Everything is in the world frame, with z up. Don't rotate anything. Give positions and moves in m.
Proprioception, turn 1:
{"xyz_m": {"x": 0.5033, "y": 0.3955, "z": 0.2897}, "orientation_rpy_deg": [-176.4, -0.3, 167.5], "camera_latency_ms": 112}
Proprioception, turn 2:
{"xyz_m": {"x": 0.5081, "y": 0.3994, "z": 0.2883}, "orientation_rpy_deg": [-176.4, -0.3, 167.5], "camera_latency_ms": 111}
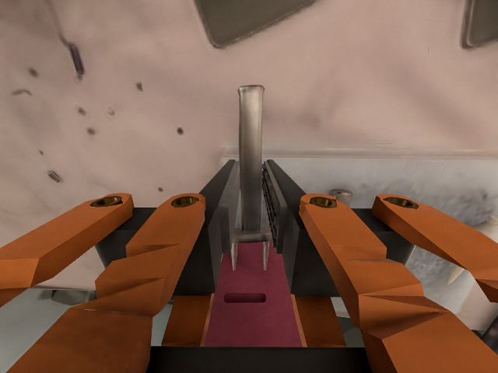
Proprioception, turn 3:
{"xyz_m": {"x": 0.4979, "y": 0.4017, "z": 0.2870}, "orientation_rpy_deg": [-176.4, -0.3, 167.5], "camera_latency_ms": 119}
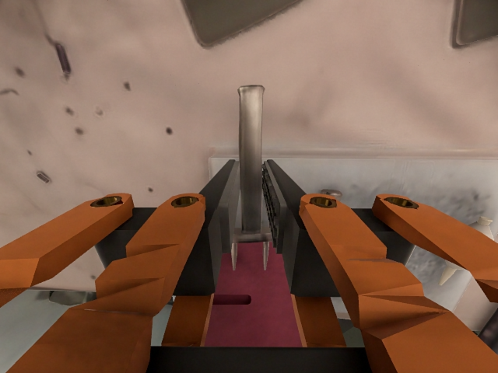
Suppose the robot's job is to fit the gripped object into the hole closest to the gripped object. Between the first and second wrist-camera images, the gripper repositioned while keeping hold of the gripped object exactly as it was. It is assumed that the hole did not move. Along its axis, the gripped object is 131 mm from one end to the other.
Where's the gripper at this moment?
{"x": 0.4979, "y": 0.4017, "z": 0.2870}
